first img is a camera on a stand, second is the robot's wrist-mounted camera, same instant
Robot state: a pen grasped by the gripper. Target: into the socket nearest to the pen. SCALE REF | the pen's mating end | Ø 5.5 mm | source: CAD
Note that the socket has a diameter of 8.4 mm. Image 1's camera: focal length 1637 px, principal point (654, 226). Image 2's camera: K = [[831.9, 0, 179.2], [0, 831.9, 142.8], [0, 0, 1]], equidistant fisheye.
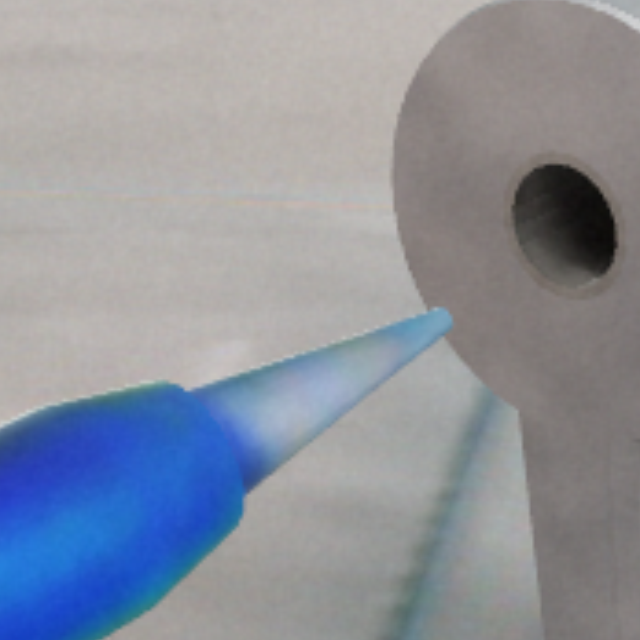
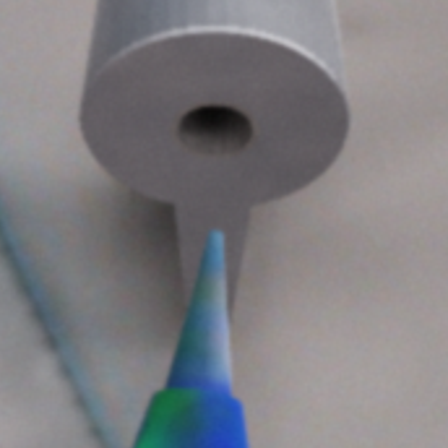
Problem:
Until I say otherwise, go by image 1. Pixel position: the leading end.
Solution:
(443, 319)

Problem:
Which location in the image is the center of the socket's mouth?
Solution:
(563, 226)

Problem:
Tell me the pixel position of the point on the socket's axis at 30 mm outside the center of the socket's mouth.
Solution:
(205, 386)

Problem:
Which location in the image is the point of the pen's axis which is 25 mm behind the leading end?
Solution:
(79, 516)

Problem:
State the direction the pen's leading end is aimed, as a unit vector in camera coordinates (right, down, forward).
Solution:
[0.62, -0.35, 0.71]

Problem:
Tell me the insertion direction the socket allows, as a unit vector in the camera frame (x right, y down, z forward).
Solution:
[0.56, -0.27, 0.78]

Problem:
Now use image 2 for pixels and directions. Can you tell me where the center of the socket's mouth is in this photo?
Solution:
(214, 131)

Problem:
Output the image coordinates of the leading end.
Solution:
(215, 234)

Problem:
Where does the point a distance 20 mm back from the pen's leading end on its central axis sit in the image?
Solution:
(195, 417)

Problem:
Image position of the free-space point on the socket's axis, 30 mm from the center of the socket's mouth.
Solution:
(211, 380)

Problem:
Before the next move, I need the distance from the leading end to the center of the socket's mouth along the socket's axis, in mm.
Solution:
12 mm

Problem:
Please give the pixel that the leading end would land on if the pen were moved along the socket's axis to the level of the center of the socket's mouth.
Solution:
(216, 144)

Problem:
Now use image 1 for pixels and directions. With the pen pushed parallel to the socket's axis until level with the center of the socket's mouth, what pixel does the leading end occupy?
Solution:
(567, 260)

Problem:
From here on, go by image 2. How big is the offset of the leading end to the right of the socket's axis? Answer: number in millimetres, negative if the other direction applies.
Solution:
0

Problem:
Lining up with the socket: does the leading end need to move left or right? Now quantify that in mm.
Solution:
0 mm

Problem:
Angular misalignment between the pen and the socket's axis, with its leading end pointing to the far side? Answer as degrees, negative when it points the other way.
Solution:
-5.3

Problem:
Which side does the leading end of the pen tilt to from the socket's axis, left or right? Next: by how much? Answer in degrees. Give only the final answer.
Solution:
Right, 4.6 degrees

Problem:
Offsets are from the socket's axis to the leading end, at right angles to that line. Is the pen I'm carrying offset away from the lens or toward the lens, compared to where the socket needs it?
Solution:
It's offset away from the lens.

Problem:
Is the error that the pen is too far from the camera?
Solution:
Yes
